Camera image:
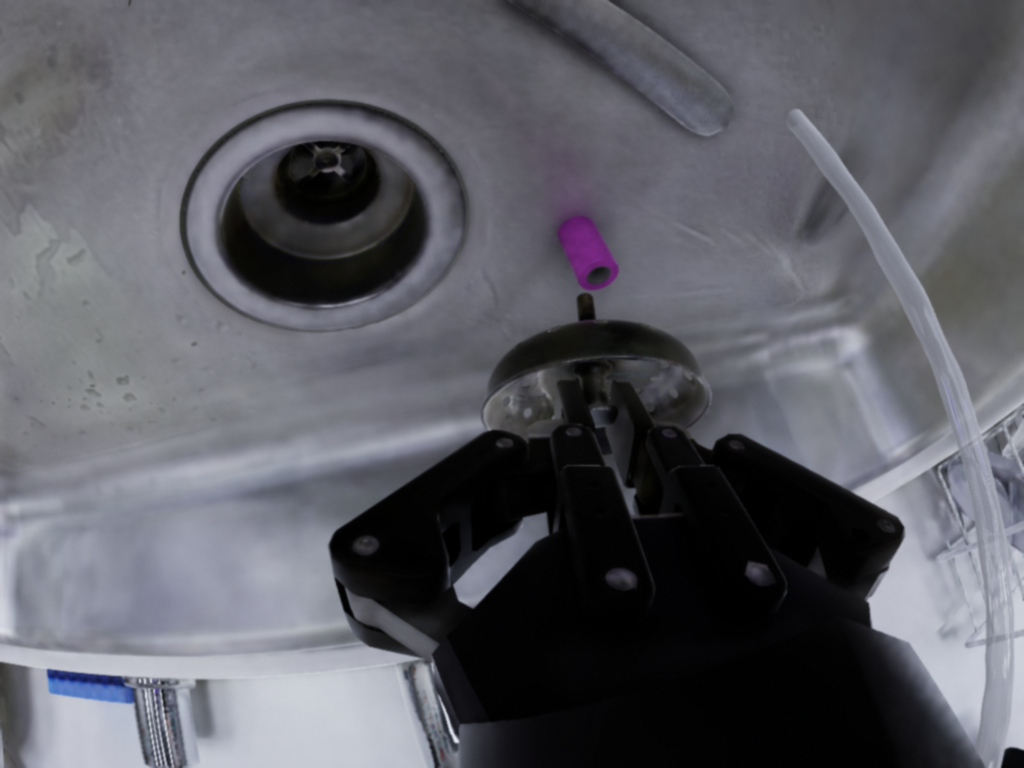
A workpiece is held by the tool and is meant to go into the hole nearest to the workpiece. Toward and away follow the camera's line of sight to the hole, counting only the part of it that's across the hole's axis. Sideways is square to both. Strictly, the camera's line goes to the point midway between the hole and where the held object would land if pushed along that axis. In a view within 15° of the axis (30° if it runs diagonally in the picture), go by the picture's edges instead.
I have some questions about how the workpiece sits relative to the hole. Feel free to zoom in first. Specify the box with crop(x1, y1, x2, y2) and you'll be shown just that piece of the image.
crop(510, 240, 640, 370)
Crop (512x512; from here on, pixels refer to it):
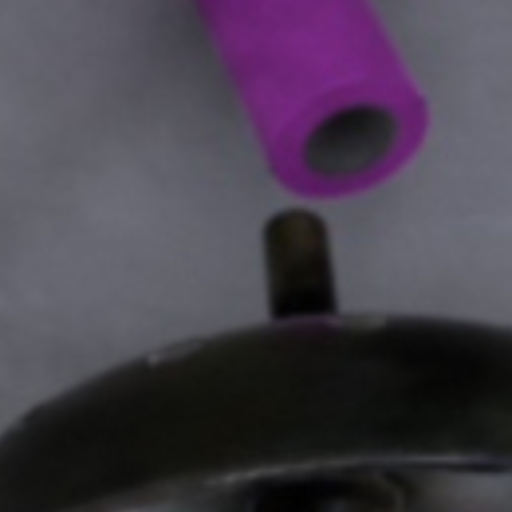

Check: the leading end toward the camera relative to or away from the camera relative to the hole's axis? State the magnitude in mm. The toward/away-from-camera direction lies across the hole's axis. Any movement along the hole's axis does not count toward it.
3.3 mm away

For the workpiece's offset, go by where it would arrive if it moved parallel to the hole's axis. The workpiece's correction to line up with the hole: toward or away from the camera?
Toward

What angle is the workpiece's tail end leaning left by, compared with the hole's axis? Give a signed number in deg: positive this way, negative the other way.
14

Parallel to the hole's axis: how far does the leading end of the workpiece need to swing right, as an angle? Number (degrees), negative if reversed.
-14
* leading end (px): (293, 224)
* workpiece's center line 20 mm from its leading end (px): (312, 390)
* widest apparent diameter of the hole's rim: 88 px
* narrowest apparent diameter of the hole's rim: 55 px
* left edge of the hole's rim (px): (309, 158)
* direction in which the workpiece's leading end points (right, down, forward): [-0.01, -0.88, 0.47]
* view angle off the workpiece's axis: 52°
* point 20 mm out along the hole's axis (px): (423, 290)
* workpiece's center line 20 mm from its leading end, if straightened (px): (362, 379)
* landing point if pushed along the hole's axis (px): (280, 195)
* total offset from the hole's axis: 9.4 mm
